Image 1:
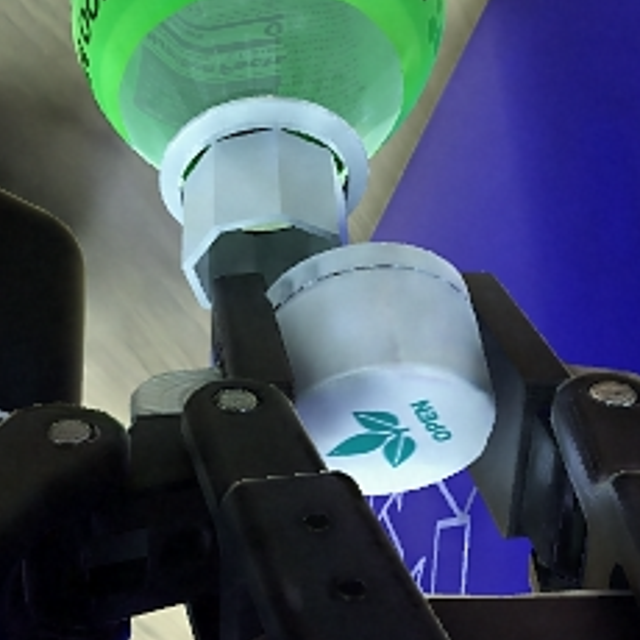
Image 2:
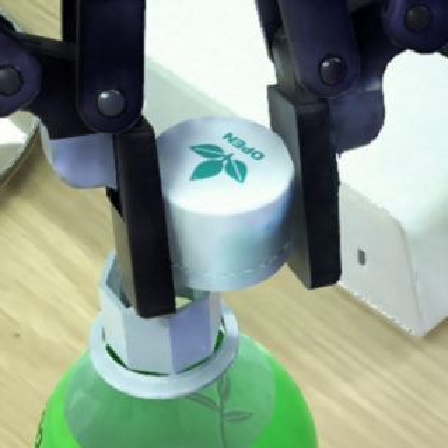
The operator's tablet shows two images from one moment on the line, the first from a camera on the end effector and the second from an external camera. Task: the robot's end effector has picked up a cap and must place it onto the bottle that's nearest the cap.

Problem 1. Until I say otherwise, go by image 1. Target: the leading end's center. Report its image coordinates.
[360, 314]
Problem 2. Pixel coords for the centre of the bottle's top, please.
[267, 272]
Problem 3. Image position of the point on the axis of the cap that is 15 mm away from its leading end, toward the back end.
[376, 401]
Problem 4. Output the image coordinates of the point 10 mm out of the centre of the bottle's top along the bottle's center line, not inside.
[269, 327]
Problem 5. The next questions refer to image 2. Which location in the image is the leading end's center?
[219, 240]
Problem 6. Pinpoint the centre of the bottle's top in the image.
[158, 275]
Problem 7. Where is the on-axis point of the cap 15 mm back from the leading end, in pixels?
[219, 184]
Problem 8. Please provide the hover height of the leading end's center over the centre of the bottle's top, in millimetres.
6.7
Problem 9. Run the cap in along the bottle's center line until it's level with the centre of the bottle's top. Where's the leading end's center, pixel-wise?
[220, 264]
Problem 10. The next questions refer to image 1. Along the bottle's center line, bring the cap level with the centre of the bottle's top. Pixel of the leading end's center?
[356, 277]
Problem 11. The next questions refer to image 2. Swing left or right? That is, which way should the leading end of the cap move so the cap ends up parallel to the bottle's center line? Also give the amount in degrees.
3° right
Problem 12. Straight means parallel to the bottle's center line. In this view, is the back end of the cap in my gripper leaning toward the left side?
No
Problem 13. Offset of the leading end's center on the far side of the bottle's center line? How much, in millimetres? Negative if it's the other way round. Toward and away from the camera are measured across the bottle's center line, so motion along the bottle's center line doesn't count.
1.7
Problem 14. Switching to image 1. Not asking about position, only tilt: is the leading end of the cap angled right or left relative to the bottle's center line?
Left
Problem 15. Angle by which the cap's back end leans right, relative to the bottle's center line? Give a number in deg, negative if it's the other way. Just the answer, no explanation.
3
